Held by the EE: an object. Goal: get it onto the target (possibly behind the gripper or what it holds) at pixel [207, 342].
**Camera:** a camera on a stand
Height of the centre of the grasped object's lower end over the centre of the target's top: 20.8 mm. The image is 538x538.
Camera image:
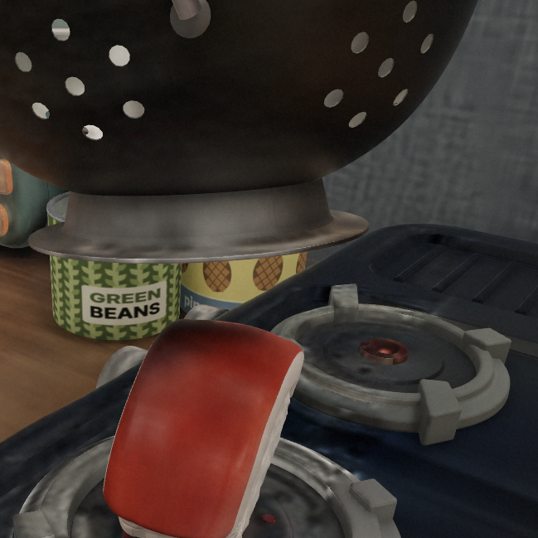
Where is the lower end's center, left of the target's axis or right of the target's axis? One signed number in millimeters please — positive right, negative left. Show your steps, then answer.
Lower end at (196, 232), target at (207, 342)
Gap along the axis ≈ 20.8 mm
Pushed straight on, it lands at (190, 336)
Its miss has a component of 16.7 px left
Scale that way ≈ 5.13 px/mm
Offset = 16.7 / 5.13 = 3.3 mm
=> -3.3

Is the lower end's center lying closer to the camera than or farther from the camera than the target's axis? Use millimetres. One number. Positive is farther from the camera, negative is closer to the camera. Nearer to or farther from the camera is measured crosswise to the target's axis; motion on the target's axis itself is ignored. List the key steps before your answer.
Lower end at (196, 232), target at (207, 342)
Gap along the axis ≈ 20.8 mm
Pushed straight on, it lands at (190, 336)
Its miss has a component of 5.4 px farther from the camera
Scale that way ≈ 2.29 px/mm
Offset = 5.4 / 2.29 = 2.4 mm
=> 2.4

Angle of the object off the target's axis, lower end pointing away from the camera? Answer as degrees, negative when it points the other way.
-10

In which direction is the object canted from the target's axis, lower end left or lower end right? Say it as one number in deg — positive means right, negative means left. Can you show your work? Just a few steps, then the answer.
Lower end at (196, 232)
30 mm back along its center line: (189, 47)
If it were straight, that would be at (205, 48)
The difference has a component of 16.3 px left
At about 6.16 px/mm, that's 16.3 / 6.16 = 2.6 mm
Its top leans asin(2.6 / 30) = 5° that way, so its lower end points right
=> 5

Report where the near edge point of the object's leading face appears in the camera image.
(188, 263)

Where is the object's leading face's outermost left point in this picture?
(32, 240)

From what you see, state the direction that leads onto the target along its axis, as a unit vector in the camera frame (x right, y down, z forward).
[-0.02, 0.84, 0.55]

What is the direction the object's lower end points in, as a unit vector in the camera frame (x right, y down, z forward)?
[0.06, 0.92, 0.38]

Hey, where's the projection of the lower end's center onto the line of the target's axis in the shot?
(214, 237)
